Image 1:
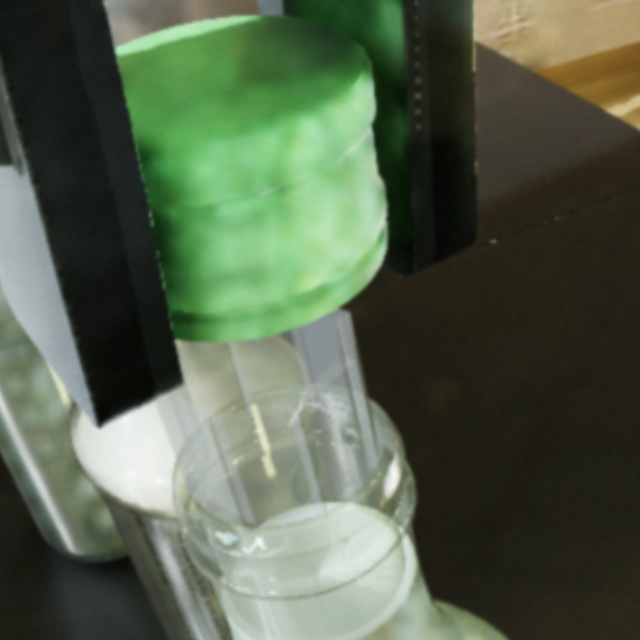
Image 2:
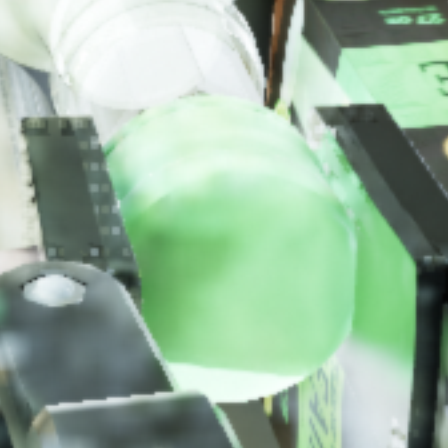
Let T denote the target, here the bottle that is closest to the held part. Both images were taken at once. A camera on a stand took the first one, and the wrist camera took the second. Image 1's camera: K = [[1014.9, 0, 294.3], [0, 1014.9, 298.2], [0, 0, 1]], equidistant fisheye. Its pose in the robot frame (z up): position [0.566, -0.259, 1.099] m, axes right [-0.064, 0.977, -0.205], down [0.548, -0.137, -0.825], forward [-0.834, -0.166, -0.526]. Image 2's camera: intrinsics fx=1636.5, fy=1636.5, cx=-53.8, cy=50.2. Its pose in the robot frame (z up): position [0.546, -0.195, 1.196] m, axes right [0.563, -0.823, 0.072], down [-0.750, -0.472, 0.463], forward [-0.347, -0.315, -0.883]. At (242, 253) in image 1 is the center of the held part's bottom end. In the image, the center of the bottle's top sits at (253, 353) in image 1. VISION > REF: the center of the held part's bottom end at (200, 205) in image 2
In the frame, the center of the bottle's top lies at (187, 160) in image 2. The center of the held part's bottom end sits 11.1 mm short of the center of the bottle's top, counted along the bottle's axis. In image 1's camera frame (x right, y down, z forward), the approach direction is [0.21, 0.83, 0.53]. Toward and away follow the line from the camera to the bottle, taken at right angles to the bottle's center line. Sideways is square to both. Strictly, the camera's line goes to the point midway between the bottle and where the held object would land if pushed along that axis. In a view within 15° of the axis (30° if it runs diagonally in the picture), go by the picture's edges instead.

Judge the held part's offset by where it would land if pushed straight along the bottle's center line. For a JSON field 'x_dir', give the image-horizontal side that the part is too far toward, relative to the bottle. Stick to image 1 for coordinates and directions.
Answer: right
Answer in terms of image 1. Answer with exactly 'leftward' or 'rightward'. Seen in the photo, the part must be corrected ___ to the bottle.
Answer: leftward
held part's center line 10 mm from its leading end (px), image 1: (223, 152)
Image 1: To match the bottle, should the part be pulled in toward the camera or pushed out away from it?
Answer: Pushed out
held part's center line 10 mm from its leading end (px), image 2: (219, 253)
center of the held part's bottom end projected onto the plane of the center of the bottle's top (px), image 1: (270, 356)
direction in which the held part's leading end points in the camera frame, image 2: [-0.04, -0.38, 0.92]
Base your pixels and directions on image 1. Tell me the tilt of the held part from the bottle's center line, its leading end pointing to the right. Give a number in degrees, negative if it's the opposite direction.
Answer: -3.7
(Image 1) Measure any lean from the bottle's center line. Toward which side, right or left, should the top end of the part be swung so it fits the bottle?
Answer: left
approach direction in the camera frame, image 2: [-0.07, -0.46, 0.88]
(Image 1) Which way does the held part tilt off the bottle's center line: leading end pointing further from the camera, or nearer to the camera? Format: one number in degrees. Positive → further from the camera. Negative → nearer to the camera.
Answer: 4.2
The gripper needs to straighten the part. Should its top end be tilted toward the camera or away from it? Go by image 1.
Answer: away
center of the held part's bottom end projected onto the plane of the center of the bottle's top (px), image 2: (179, 148)
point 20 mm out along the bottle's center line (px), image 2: (228, 267)
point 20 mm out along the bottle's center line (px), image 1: (199, 162)
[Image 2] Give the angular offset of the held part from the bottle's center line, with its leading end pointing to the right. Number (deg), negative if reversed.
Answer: 0.0
